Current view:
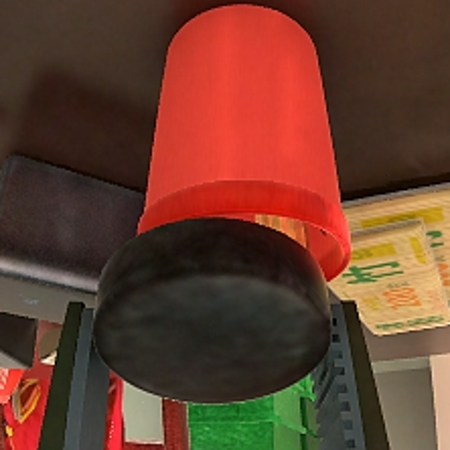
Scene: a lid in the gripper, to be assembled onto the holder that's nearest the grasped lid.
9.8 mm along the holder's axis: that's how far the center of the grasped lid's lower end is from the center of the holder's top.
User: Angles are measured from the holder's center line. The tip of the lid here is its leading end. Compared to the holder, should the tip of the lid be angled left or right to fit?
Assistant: Right.
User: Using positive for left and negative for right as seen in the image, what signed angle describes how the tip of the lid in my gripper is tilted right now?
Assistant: 1.6°
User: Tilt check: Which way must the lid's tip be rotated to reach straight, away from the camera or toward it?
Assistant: The tip must be rotated 20.0° toward the camera.
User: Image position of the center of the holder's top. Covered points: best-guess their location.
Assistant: (243, 264)
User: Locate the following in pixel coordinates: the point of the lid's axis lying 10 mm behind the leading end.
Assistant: (212, 340)
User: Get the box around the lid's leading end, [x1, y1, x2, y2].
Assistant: [98, 217, 327, 366]
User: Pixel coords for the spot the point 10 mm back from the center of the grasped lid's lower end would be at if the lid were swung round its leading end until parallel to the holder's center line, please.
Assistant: (211, 347)
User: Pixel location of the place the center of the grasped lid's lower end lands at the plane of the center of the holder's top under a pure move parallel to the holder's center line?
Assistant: (213, 265)
